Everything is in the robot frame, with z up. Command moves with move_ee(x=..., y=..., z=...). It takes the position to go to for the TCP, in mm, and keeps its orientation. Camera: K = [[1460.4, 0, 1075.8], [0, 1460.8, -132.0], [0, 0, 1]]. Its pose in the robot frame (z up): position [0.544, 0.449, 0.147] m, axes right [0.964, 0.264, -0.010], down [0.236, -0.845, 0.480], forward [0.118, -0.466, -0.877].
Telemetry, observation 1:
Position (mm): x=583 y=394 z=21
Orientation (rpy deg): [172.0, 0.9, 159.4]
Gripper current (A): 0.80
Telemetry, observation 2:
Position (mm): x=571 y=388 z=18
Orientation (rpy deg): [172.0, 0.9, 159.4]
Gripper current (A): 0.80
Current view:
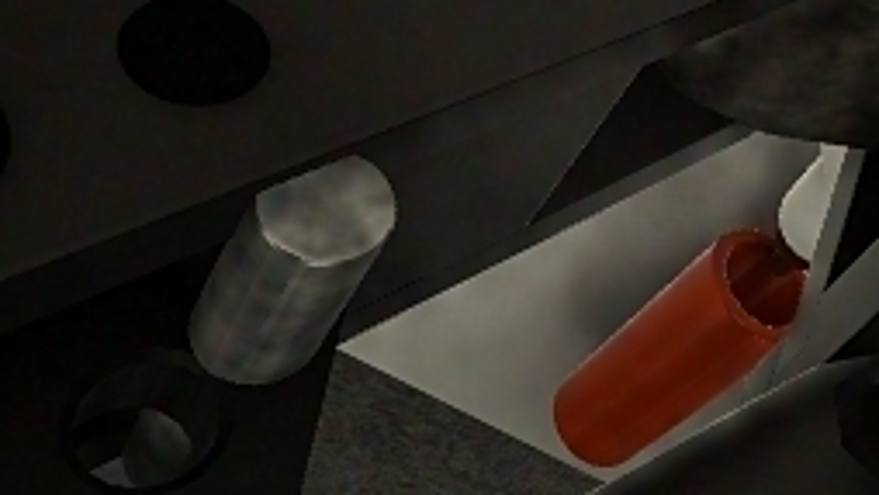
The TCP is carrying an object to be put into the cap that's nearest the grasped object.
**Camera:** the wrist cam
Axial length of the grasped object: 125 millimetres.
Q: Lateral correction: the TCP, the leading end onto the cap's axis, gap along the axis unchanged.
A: move_ee(x=572, y=387, z=17)
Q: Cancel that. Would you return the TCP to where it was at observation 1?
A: move_ee(x=583, y=394, z=21)
